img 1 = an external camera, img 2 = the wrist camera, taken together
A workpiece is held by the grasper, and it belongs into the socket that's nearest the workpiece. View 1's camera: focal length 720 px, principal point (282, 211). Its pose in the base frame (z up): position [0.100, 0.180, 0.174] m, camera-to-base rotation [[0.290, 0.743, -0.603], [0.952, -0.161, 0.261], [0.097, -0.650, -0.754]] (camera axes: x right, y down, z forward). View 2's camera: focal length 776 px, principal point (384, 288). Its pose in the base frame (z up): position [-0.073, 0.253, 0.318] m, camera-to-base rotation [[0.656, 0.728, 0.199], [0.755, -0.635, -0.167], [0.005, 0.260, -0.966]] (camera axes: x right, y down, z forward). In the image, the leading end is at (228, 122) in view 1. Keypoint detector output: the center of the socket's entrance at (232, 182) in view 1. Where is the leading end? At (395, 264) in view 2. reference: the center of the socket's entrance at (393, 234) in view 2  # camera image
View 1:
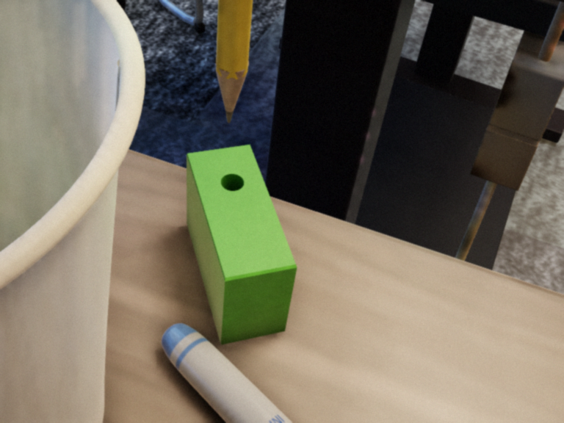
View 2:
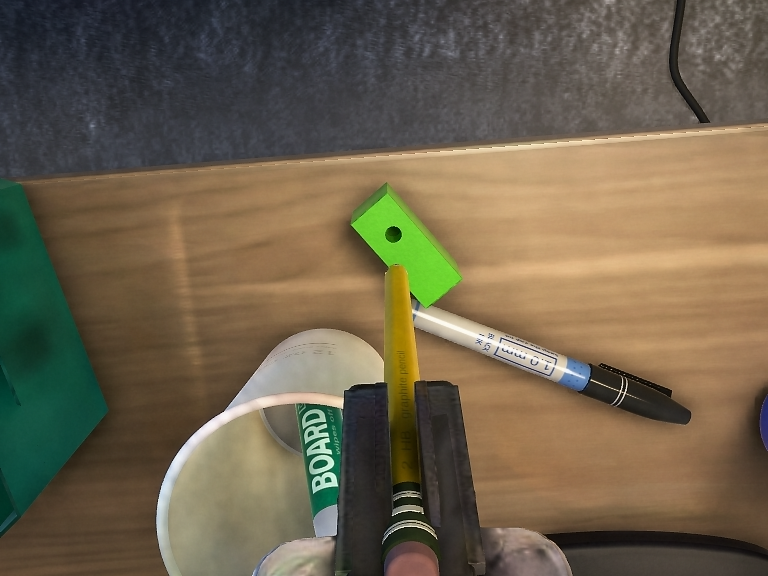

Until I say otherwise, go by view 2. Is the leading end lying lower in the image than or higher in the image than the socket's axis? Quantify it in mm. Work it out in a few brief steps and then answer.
Leading end at (395, 264), socket at (393, 234)
Gap along the axis ≈ 26.3 mm
Pushed straight in, it lands at (394, 248)
Its miss has a component of 14.0 px toward the bottom of the picture
Scale that way ≈ 2.6 px/mm
Offset = 14.0 / 2.6 = 5.4 mm
Final answer: lower, 5.4 mm
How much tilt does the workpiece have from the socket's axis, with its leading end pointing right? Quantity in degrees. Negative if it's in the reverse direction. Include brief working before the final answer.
Leading end at (395, 264)
50 mm back along its center line: (397, 302)
If it were straight, that would be at (399, 305)
The difference has a component of 1.5 px left
At about 3.54 px/mm, that's 1.5 / 3.54 = 0.4 mm
Its tail end leans asin(0.4 / 50) = 0° that way
Final answer: 0
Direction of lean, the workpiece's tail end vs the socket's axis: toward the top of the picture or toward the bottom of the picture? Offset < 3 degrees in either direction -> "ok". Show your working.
Leading end at (395, 264)
50 mm back along its center line: (397, 302)
If it were straight, that would be at (399, 305)
The difference has a component of 2.7 px toward the top of the picture
At about 3.4 px/mm, that's 2.7 / 3.4 = 0.8 mm
Its tail end leans asin(0.8 / 50) = 1° that way, so its leading end points toward the bottom of the picture
Final answer: ok
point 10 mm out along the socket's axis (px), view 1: (234, 156)
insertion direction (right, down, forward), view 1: [-0.10, 0.65, 0.75]
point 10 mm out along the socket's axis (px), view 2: (393, 239)
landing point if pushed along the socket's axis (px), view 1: (224, 195)
